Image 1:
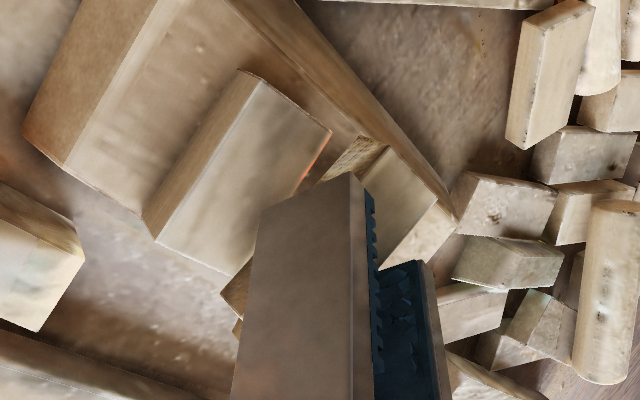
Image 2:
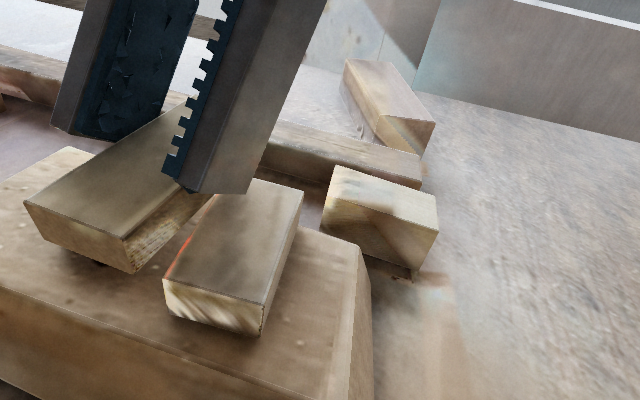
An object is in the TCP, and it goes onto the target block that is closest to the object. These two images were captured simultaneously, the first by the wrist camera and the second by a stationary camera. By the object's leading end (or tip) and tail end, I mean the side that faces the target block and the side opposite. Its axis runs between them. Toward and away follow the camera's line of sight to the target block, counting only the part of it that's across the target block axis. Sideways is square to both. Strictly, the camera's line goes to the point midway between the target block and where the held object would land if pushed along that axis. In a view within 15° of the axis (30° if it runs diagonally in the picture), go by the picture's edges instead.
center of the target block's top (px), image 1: [248, 185]
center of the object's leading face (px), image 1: [318, 234]
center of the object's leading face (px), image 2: [168, 190]
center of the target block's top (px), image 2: [244, 227]
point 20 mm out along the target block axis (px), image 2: [247, 166]
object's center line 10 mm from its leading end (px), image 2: [163, 160]
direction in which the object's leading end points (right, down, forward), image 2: [-0.15, 0.70, 0.70]
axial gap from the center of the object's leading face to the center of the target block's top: 5.3 mm
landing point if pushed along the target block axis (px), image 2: [170, 205]
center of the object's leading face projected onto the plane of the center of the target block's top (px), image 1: [308, 225]

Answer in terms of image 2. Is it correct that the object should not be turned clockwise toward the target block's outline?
Yes

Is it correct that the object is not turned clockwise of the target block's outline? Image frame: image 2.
No

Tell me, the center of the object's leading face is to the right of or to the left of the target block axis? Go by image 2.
left

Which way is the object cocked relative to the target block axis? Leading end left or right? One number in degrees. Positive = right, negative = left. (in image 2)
2

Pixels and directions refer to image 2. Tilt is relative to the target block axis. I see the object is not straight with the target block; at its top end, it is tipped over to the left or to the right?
It is tipped to the left.

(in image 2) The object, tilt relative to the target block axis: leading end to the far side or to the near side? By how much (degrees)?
4 degrees to the far side

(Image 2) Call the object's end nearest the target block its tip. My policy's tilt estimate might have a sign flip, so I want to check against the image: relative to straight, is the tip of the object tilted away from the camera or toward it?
The tip is tilted away from the camera.

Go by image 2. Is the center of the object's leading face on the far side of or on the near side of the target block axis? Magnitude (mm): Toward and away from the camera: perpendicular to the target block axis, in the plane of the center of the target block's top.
9.8 mm to the far side

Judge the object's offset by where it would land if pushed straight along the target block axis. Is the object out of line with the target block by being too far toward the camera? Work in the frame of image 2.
No

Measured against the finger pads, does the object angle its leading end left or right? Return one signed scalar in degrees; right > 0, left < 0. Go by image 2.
0

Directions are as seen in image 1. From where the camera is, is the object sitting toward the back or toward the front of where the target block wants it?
back

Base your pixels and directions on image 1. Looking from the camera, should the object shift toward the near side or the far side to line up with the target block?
Near side
